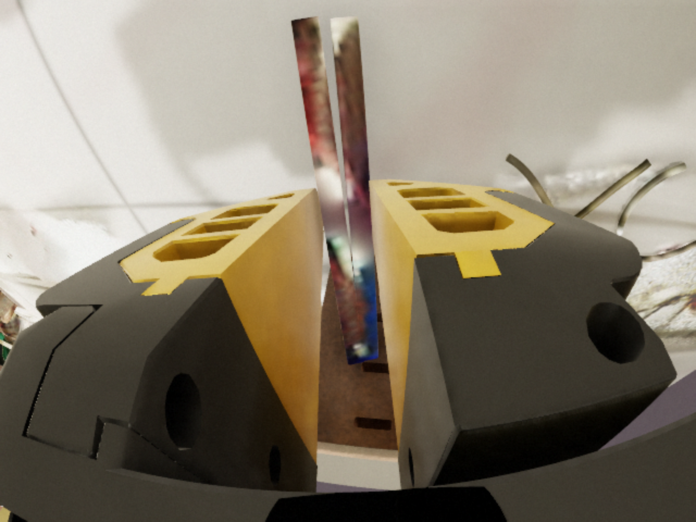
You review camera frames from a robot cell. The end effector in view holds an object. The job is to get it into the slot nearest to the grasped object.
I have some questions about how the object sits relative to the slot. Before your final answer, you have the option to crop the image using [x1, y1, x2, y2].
[280, 240, 440, 400]
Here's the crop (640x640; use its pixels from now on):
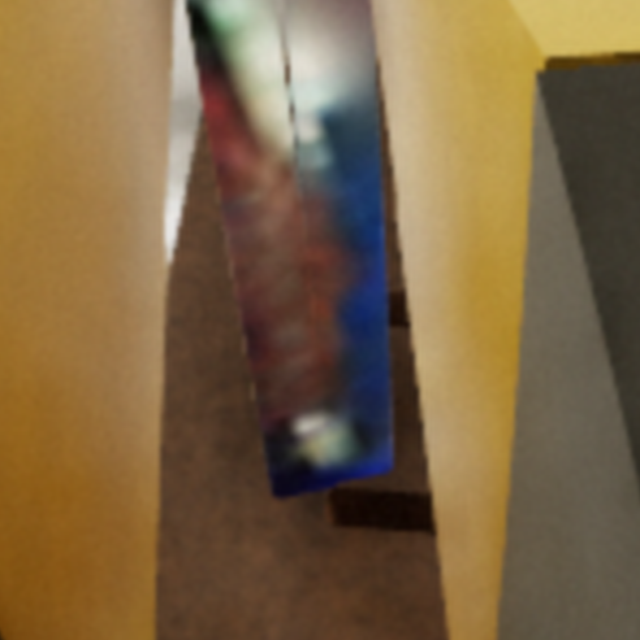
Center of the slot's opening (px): (397, 511)
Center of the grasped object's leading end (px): (331, 476)
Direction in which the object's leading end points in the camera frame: [0.10, 0.83, 0.55]
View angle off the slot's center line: 20°
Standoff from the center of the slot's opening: 5 mm
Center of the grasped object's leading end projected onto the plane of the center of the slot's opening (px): (334, 495)
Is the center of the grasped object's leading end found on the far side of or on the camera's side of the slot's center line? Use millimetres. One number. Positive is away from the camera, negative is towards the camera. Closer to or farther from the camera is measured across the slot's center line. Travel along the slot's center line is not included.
2
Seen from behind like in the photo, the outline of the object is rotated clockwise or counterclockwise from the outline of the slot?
counterclockwise
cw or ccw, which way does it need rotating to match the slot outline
cw
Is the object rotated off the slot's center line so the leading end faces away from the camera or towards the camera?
Towards
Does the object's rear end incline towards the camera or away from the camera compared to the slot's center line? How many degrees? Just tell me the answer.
Away, 19°
